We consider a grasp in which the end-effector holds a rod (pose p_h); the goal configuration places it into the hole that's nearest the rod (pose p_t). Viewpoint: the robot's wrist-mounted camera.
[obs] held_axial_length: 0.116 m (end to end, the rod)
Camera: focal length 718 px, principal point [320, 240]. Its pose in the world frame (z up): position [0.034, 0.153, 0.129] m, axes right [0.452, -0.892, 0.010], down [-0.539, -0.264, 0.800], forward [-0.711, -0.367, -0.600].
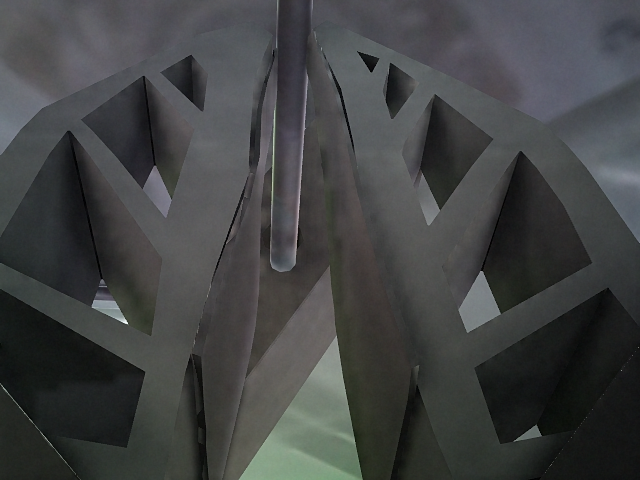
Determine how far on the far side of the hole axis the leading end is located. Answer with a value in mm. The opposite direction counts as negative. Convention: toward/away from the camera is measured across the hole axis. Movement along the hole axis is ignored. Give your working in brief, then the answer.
Leading end at [282, 262], hole at [282, 237]
Gap along the axis ≈ 1.3 mm
Pushed straight in, it lands at [282, 266]
Its miss has a component of 29.1 px nearer to the camera
Scale that way ≈ 4.27 px/mm
Offset = 29.1 / 4.27 = 6.8 mm
Answer: -6.8
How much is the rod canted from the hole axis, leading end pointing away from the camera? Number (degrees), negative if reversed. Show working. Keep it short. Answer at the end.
If it were straight, the rod would be seen about 35° from end-on
It's seen about 42° from end-on
Its tail end leans 42 - 35 = 7° further from the camera, so its leading end points nearer to the camera
Answer: -7
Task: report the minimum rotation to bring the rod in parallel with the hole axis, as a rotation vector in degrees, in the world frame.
[3, -6, 0]
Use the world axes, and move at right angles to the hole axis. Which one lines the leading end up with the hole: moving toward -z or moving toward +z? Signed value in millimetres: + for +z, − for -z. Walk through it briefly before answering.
Move to the right ≈ -0.2 mm, along [0.39, -0.92, 0.02]
Move further from the camera ≈ 6.8 mm, along [0.01, -0.02, -1.00]
z: -0.2 × 0.02 + 6.8 × -1.0 = -6.8 mm
Answer: -6.8
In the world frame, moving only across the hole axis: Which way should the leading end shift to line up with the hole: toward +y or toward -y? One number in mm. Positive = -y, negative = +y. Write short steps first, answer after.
Move to the right ≈ -0.2 mm, along [0.39, -0.92, 0.02]
Move further from the camera ≈ 6.8 mm, along [0.01, -0.02, -1.00]
y: -0.2 × -0.92 + 6.8 × -0.02 = 0.0 mm
Answer: 0.0
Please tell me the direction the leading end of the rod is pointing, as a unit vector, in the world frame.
[-0.92, -0.39, 0.12]
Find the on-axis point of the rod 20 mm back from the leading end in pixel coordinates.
[286, 182]
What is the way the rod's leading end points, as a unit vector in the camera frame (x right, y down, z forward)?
[-0.07, 0.69, 0.72]
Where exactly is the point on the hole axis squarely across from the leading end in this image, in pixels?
[282, 233]
